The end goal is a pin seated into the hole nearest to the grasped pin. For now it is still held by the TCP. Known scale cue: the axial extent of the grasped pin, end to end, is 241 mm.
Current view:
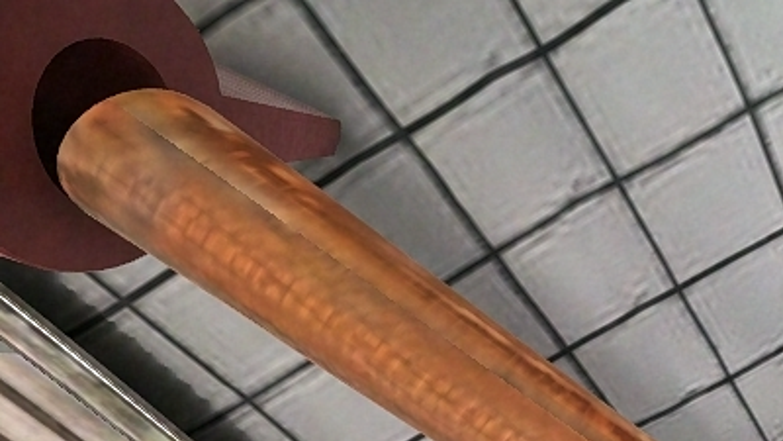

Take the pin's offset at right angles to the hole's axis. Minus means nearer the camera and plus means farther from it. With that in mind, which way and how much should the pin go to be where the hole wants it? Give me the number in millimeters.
+3.8 mm
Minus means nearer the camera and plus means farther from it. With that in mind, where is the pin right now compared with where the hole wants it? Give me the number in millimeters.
-3.8 mm
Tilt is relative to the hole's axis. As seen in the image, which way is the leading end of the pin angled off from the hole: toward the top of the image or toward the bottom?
top
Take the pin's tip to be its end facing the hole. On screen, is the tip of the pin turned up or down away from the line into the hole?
up
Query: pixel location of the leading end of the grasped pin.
(139, 152)
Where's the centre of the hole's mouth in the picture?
(113, 132)
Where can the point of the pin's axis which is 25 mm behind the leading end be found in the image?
(297, 261)
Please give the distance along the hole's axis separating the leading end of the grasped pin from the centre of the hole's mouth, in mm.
6.0 mm
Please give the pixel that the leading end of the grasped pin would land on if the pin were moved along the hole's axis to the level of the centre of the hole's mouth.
(89, 132)
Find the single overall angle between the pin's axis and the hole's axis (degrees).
17°
